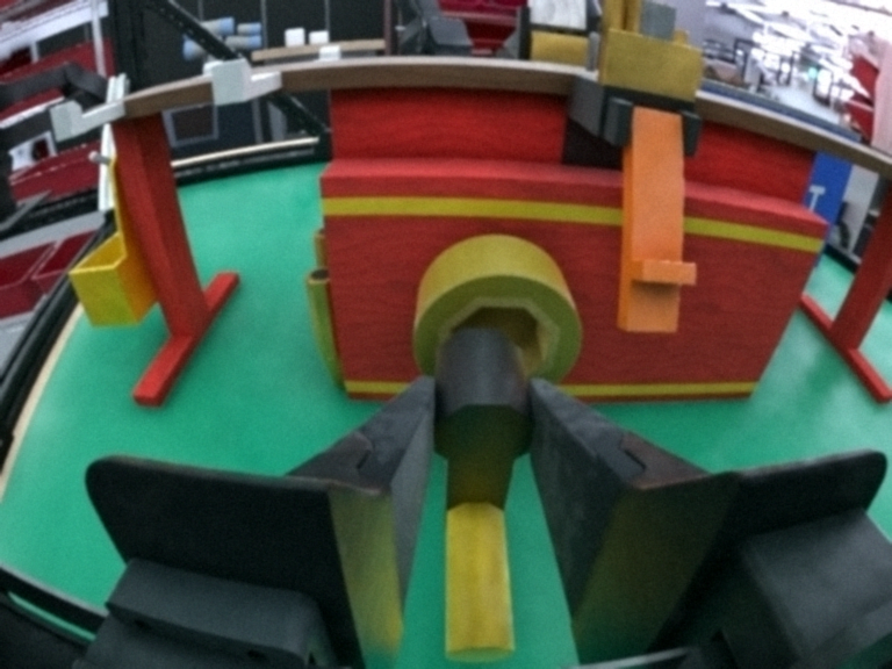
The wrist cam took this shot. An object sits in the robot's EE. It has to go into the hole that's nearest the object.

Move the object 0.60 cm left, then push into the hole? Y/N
No. That move goes the wrong way. Move the object 0.60 cm right. Then guide it straight in.
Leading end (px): (477, 362)
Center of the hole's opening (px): (498, 348)
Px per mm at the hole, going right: 3.6
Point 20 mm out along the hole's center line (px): (504, 400)
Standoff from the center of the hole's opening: 0.70 cm
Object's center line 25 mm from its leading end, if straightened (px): (482, 435)
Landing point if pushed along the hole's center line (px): (476, 345)
